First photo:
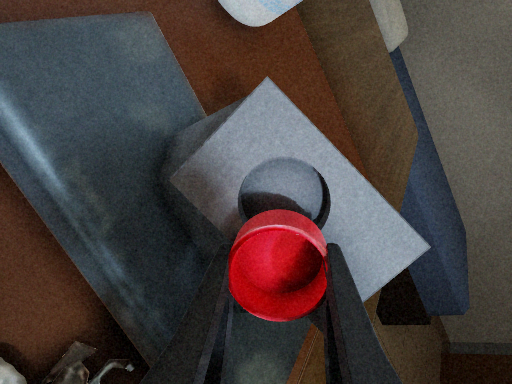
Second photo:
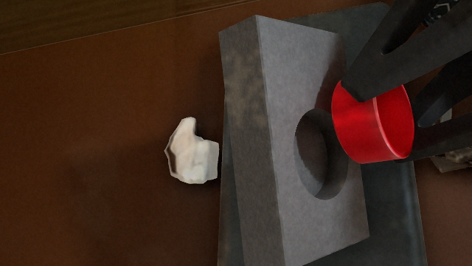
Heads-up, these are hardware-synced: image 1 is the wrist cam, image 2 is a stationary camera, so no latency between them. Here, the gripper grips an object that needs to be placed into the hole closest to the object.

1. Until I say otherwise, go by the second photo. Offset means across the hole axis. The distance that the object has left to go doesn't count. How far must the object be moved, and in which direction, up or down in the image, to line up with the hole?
9.8 mm down
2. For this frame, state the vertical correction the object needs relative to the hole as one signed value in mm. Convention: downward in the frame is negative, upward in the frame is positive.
-9.8 mm
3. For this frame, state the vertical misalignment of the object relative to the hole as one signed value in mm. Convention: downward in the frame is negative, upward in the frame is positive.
+9.8 mm
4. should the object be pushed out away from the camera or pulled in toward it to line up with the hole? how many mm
pulled in toward the camera, 11.7 mm
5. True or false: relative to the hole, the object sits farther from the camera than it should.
True
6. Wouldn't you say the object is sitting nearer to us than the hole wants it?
No
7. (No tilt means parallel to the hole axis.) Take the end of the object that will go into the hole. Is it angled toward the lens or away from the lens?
Toward the lens
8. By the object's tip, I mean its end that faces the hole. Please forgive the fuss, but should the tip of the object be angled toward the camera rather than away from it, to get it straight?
No
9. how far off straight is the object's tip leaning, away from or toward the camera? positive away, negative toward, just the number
-5°
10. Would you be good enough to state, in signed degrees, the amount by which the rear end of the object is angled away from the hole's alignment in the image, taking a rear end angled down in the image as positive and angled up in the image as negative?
-3°
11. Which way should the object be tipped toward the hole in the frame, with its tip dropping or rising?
rising
